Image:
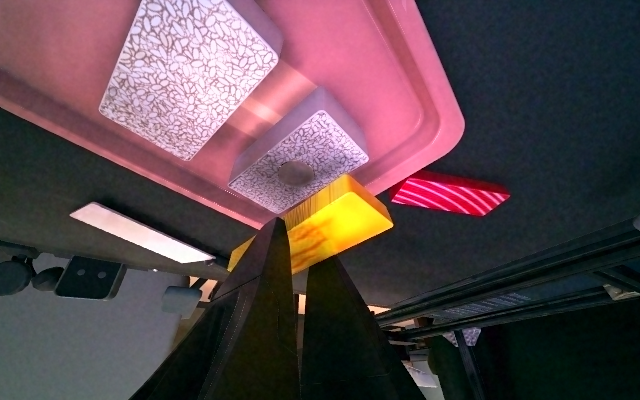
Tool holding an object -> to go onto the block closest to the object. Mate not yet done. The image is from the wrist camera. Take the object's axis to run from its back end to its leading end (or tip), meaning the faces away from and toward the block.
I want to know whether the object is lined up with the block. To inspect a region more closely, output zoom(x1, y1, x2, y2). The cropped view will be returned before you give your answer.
zoom(170, 50, 450, 330)
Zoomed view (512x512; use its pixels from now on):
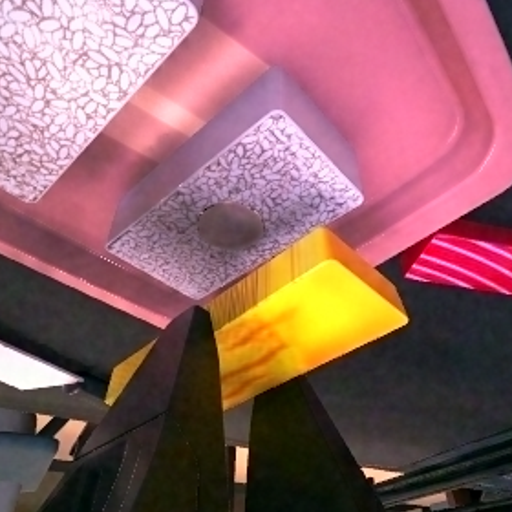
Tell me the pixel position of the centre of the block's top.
(227, 228)
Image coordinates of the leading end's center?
(238, 331)
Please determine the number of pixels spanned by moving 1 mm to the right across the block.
3.6
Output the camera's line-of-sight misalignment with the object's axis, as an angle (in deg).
55°
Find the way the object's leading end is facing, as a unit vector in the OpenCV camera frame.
[0.00, -0.73, 0.68]
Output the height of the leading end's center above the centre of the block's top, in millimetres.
29.7 mm
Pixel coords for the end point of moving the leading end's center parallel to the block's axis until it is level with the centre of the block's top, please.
(243, 242)
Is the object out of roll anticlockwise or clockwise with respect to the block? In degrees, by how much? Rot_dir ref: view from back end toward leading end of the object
anticlockwise, 3°
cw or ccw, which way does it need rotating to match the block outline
cw
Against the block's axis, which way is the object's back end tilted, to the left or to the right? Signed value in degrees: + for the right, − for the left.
-1
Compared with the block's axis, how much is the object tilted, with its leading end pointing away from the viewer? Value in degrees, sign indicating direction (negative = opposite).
5
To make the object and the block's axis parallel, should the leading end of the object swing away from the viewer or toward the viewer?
toward
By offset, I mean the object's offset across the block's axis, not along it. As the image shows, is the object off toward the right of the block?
Yes
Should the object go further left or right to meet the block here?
left
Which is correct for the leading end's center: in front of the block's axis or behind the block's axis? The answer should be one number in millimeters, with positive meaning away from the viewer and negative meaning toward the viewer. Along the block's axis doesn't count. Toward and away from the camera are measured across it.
5.6
